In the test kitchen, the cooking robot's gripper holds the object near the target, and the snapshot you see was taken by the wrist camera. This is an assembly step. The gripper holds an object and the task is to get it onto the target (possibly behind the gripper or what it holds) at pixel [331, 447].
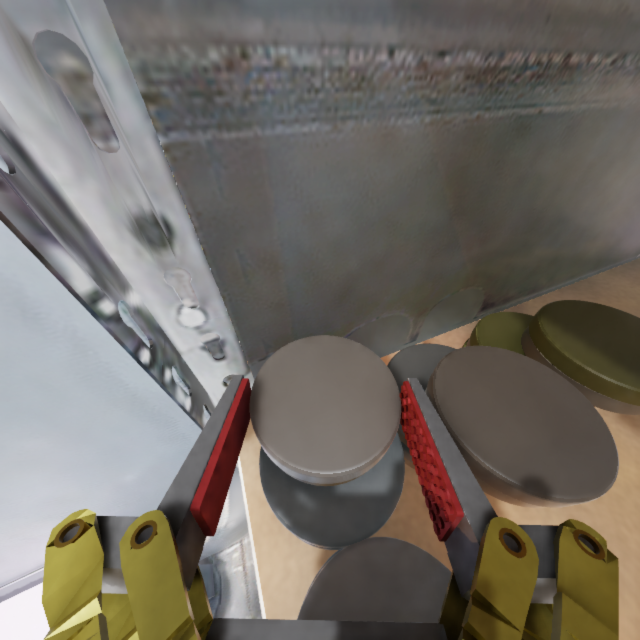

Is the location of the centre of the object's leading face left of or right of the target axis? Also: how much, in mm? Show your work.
Lower end at (324, 410), target at (331, 447)
Gap along the axis ≈ 2.2 mm
Pushed straight on, it lands at (324, 412)
Its miss has a component of 7.5 px left
Scale that way ≈ 1.74 px/mm
Offset = 7.5 / 1.74 = 4.3 mm
Final answer: 4.3 mm left

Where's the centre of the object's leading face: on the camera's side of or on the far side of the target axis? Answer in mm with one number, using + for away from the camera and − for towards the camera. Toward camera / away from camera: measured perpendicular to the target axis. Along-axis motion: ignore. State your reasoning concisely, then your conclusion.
Lower end at (324, 410), target at (331, 447)
Gap along the axis ≈ 2.2 mm
Pushed straight on, it lands at (324, 412)
Its miss has a component of 35.1 px away from the camera
Scale that way ≈ 1.78 px/mm
Offset = 35.1 / 1.78 = 19.7 mm
Final answer: +19.7

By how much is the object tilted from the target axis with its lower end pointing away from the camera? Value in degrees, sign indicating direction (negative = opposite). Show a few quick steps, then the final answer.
Lower end at (324, 410)
20 mm back along its center line: (325, 394)
If it were straight, that would be at (324, 394)
The difference has a component of 0.1 px away from the camera
At about 1.71 px/mm, that's 0.1 / 1.71 = 0.1 mm
Its upper end leans asin(0.1 / 20) = 0° that way
Final answer: 0

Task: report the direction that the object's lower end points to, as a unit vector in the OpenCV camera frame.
[0.00, 0.71, 0.70]

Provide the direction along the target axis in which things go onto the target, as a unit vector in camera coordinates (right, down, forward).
[0.02, 0.71, 0.70]

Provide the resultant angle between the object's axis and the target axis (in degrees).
1
